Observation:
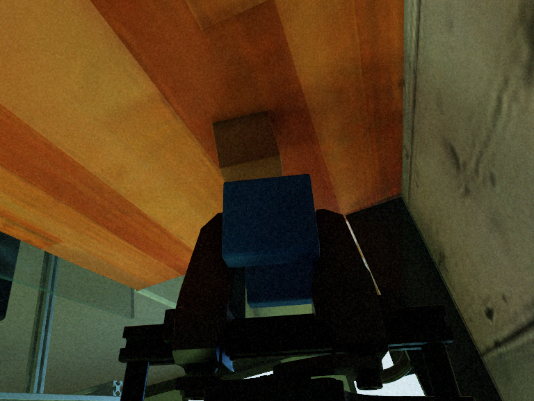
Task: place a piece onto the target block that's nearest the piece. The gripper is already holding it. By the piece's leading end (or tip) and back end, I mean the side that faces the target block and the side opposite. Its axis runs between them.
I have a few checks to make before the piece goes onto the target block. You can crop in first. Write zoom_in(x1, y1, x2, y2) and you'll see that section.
zoom_in(120, 60, 390, 330)
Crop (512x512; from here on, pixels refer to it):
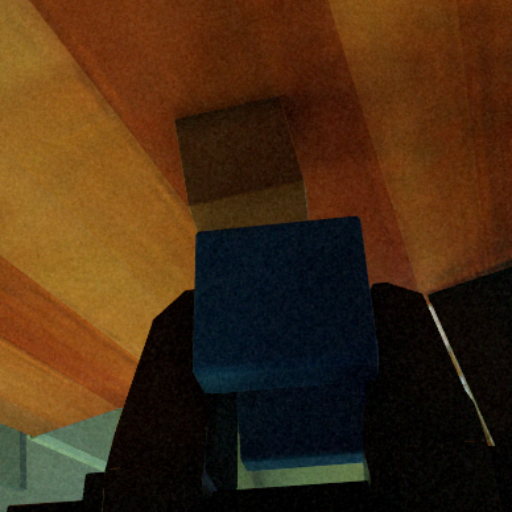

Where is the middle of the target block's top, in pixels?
(254, 228)

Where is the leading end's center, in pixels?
(291, 300)

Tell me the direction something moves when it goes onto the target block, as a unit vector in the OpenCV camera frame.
[-0.20, -0.82, 0.54]

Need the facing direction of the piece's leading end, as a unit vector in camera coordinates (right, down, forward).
[-0.05, -0.85, 0.53]

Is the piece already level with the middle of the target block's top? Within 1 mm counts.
no

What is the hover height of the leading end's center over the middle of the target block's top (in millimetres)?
31.3

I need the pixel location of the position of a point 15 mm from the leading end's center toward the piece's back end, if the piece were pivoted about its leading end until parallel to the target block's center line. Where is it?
(307, 362)

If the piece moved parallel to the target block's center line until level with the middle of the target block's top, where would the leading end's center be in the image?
(264, 191)

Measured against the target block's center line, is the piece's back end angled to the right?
no

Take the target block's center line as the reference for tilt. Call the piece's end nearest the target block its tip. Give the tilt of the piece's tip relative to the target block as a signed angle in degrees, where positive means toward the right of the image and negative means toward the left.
+9°

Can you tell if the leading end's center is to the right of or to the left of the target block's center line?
right

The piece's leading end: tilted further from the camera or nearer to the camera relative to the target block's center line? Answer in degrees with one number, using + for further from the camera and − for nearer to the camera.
-1

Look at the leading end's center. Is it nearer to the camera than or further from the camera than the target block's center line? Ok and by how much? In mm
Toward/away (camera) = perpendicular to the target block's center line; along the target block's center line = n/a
14.0 mm nearer

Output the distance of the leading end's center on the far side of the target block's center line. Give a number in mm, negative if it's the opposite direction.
-14.0
